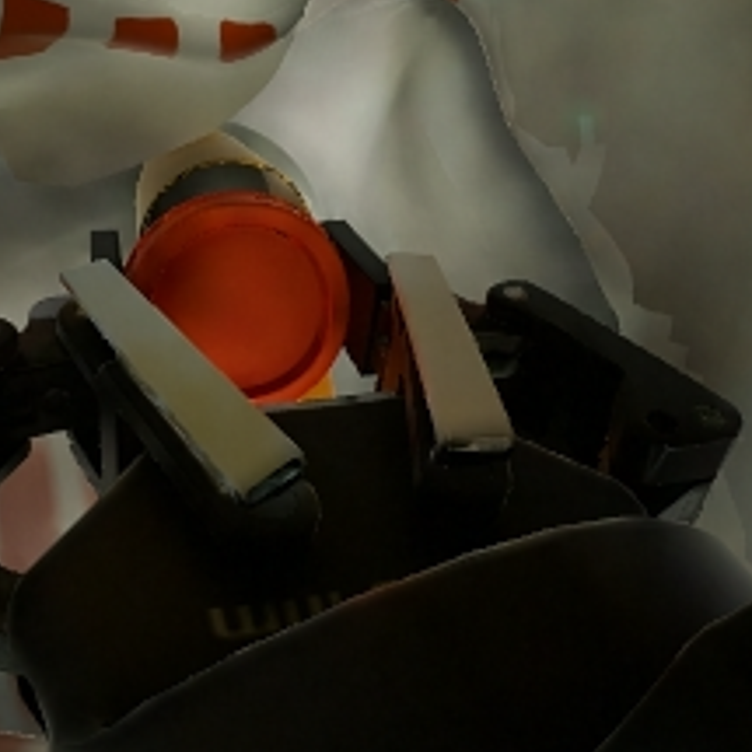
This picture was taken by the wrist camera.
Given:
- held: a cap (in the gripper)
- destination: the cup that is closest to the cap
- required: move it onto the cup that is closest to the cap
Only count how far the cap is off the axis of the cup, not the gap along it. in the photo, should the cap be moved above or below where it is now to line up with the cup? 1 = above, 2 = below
1
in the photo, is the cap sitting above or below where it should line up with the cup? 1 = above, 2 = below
2
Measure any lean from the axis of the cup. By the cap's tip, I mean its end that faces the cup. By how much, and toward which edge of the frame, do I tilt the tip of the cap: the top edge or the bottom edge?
7° toward the top edge
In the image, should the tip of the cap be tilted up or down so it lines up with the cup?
up
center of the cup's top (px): (228, 246)
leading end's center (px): (234, 306)
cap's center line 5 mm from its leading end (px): (239, 313)
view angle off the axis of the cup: 26 degrees
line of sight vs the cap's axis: 23 degrees
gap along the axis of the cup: 22.3 mm
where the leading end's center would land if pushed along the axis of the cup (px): (211, 268)
